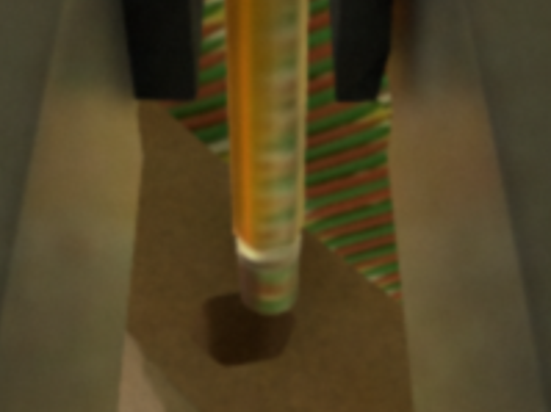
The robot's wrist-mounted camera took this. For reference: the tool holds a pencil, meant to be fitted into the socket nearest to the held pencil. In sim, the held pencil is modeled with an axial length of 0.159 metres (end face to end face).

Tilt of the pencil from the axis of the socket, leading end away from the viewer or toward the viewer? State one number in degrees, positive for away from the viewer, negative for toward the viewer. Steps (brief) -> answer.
Leading end at (269, 297)
30 mm back along its center line: (267, 126)
If it were straight, that would be at (265, 113)
The difference has a component of 12.6 px toward the viewer
At about 6.01 px/mm, that's 12.6 / 6.01 = 2.1 mm
Its tail end leans asin(2.1 / 30) = 4° that way, so its leading end points away from the viewer
So: 4
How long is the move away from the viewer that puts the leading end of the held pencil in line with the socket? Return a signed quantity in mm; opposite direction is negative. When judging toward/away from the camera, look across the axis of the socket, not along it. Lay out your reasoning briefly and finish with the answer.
Leading end at (269, 297), socket at (242, 327)
Gap along the axis ≈ 6.2 mm
Pushed straight in, it lands at (269, 328)
Its miss has a component of 1.9 px toward the viewer
Scale that way ≈ 5.89 px/mm
Offset = 1.9 / 5.89 = 0.3 mm
So: 0.3
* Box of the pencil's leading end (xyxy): [240, 276, 297, 319]
